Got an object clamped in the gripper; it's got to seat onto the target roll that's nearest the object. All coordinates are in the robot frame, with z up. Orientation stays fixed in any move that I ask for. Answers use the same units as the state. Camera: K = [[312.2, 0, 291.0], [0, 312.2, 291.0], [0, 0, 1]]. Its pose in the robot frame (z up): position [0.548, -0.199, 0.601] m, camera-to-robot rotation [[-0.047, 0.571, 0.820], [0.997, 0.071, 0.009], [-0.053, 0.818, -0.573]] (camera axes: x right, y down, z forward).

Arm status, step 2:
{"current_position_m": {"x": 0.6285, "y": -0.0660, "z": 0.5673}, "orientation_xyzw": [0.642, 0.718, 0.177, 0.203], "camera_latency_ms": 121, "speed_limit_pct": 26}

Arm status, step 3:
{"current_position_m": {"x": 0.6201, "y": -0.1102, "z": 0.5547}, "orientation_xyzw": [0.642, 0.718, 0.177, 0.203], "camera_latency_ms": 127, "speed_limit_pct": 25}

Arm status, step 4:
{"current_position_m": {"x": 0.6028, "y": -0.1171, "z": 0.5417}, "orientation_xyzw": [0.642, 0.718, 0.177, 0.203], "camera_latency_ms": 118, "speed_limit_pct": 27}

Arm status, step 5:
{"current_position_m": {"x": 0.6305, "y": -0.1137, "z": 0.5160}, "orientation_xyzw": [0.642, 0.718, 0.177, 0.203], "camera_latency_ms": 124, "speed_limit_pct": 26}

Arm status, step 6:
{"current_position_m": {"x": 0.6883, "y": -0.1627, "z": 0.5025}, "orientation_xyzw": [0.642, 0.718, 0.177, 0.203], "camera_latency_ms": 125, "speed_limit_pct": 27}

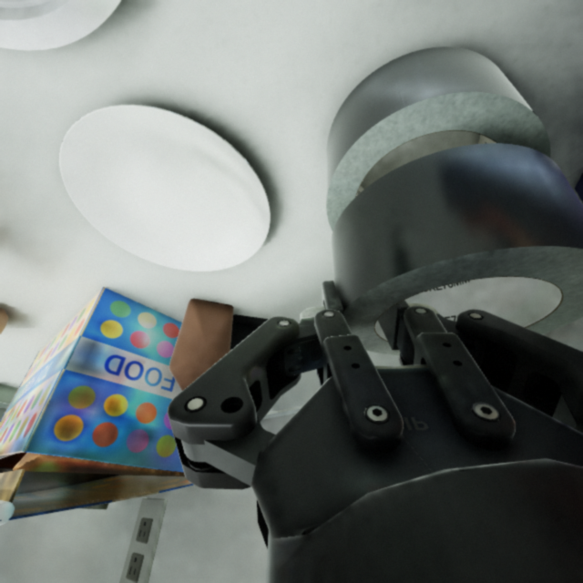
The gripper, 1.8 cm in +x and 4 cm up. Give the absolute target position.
{"x": 0.7063, "y": -0.1627, "z": 0.5425}
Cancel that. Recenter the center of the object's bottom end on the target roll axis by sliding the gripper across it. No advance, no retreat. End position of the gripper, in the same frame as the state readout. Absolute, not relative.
{"x": 0.6765, "y": -0.1692, "z": 0.5025}
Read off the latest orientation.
[0.642, 0.718, 0.177, 0.203]
